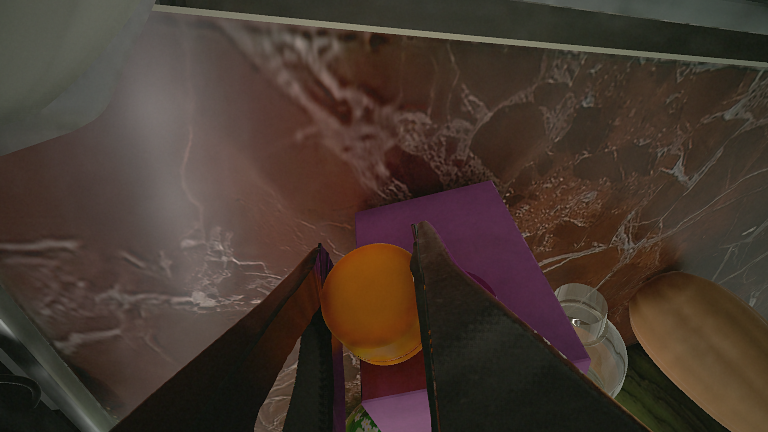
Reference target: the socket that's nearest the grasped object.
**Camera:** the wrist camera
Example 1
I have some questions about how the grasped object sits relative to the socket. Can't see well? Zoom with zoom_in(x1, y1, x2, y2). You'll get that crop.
zoom_in(190, 42, 580, 432)
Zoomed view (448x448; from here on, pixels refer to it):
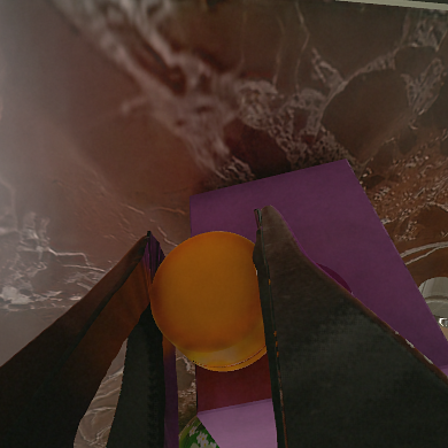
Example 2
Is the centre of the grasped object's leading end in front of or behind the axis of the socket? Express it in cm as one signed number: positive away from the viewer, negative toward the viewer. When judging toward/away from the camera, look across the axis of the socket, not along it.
-0.2
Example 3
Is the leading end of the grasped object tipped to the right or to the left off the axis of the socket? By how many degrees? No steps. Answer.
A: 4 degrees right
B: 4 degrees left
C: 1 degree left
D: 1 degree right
A
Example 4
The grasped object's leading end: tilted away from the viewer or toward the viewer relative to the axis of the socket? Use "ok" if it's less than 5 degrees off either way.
away
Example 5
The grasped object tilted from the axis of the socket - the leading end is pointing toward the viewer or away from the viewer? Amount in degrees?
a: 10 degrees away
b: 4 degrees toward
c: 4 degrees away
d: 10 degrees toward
a
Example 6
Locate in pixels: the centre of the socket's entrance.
(296, 305)
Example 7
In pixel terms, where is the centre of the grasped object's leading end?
(226, 310)
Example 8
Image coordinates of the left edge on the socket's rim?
(242, 321)
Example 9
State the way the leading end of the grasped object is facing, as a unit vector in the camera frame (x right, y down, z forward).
[0.26, 0.58, 0.77]
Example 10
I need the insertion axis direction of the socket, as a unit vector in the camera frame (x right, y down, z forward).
[0.23, 0.73, 0.65]
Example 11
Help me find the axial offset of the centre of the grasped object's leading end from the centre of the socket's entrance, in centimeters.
0.9
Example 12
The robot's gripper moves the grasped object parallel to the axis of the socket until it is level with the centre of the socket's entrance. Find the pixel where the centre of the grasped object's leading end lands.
(234, 328)
